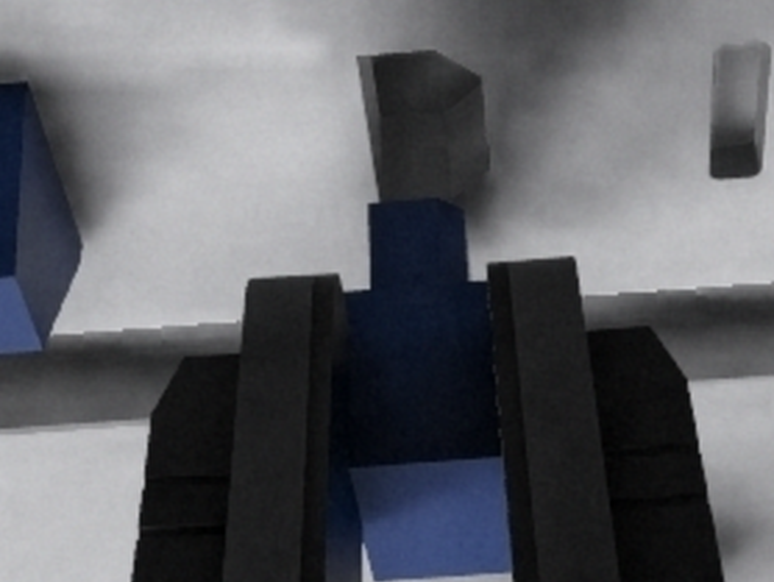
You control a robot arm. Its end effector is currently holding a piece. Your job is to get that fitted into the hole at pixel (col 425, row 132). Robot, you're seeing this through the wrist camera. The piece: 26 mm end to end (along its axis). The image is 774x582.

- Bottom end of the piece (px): (423,253)
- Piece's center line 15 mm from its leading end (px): (430,402)
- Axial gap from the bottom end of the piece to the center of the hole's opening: 5 mm
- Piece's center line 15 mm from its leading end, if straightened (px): (428,392)
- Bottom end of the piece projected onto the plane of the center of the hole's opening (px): (421,211)
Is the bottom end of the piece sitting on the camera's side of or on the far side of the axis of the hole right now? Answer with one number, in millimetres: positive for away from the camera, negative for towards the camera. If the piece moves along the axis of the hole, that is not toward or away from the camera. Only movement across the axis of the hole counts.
10
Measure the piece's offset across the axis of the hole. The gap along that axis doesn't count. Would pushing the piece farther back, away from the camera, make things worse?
Yes
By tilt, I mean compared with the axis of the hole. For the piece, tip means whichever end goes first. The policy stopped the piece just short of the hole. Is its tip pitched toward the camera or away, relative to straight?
Its tip is pitched toward the camera.
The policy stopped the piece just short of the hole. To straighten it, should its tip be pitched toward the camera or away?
Its tip should be pitched away from the camera.
